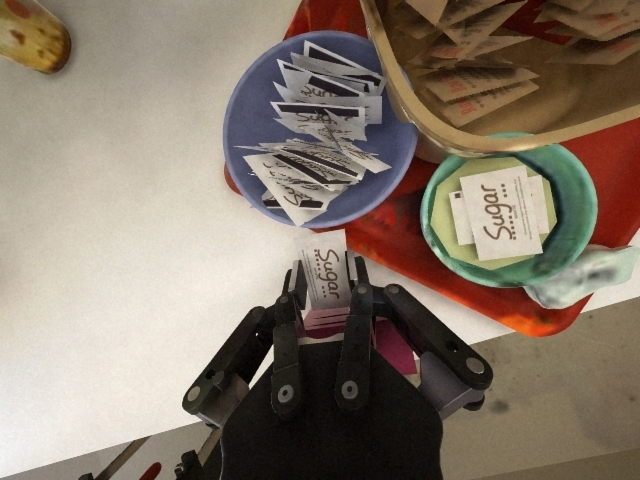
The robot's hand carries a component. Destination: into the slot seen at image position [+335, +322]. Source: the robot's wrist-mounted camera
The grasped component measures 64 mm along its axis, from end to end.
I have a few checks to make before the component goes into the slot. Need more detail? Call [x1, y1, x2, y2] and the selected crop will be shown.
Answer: [280, 220, 410, 350]
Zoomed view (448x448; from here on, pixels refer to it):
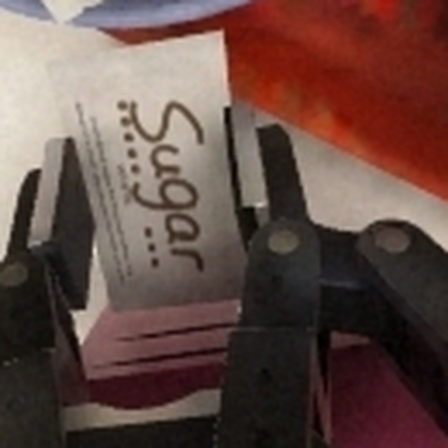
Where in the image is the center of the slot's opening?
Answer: [192, 353]
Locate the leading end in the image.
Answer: [179, 306]
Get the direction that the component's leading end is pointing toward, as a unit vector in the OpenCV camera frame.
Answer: [0.18, 0.98, 0.11]
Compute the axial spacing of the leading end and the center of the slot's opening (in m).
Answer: 0.0030 m
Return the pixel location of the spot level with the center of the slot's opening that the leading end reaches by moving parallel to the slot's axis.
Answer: [182, 318]
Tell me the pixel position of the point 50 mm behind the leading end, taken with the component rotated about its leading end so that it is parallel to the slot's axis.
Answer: [138, 102]
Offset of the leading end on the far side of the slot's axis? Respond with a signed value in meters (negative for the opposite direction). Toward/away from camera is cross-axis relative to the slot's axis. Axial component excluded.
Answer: 0.0228
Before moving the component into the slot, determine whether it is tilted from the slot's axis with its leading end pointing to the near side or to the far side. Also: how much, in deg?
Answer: far side, 7°
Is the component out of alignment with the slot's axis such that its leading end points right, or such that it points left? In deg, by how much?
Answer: left, 1°
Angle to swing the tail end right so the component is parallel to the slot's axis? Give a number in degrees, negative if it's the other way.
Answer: -1
